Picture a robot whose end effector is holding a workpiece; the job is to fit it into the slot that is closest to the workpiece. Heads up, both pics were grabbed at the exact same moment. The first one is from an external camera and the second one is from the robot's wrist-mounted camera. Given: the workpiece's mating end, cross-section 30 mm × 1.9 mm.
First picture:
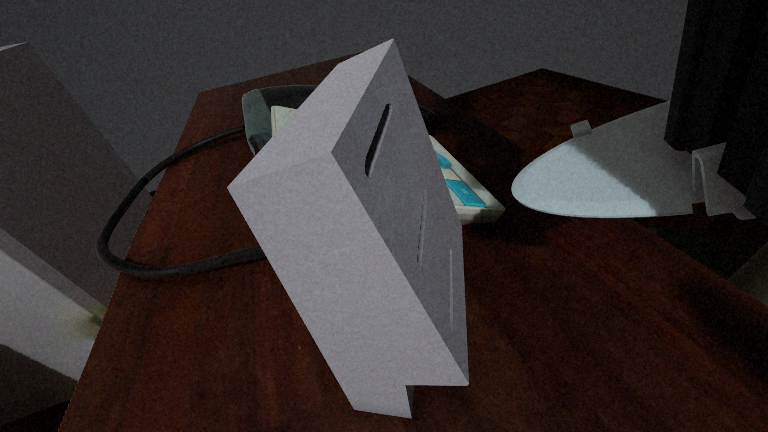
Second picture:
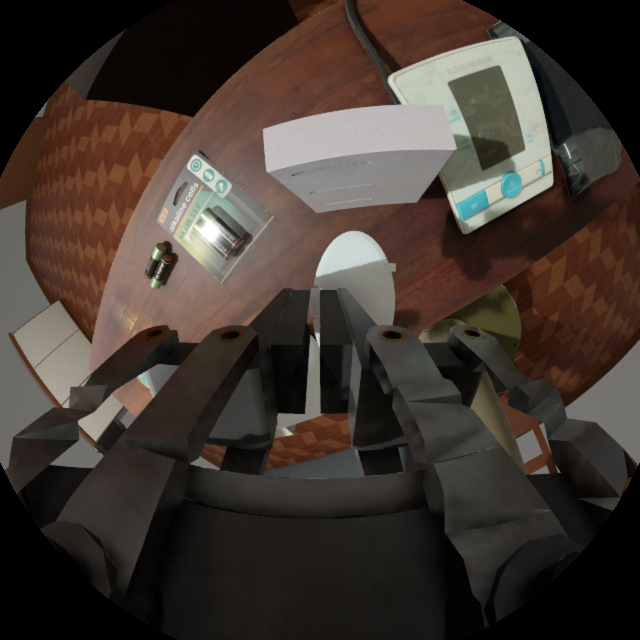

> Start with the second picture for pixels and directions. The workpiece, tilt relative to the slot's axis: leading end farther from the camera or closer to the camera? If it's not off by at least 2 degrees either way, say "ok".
farther
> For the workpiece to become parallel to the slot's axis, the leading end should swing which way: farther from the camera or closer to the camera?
closer
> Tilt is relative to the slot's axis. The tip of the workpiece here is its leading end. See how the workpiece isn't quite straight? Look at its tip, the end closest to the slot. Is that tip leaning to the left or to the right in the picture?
Right
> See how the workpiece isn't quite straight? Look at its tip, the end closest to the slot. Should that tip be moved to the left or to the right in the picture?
Left
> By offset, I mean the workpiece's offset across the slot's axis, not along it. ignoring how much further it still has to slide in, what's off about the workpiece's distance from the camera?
it's too close
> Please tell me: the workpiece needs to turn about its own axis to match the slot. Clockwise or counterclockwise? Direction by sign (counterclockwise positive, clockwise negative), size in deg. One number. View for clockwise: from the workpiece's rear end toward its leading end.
5.7
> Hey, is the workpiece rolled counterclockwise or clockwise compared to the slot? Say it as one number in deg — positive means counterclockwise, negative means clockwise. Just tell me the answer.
-5.7
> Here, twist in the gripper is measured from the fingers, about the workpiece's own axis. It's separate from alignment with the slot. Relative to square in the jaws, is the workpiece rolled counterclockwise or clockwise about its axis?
counterclockwise
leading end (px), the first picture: (511, 189)
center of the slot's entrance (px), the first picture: (422, 223)
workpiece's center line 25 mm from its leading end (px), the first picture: (643, 155)
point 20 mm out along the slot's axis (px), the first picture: (502, 207)
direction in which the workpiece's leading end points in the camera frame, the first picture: [-0.81, 0.22, 0.54]
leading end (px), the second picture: (354, 231)
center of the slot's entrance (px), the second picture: (339, 187)
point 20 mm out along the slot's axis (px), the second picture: (345, 226)
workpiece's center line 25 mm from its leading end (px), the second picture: (354, 283)
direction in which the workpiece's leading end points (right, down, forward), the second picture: [0.02, -0.99, -0.10]
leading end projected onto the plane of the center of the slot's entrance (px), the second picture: (348, 185)
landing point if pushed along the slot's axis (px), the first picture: (422, 209)
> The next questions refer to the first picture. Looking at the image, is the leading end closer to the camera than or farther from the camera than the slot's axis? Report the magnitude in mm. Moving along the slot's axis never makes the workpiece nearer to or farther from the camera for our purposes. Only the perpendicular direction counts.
farther, 2.4 mm
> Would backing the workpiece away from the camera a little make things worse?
Yes
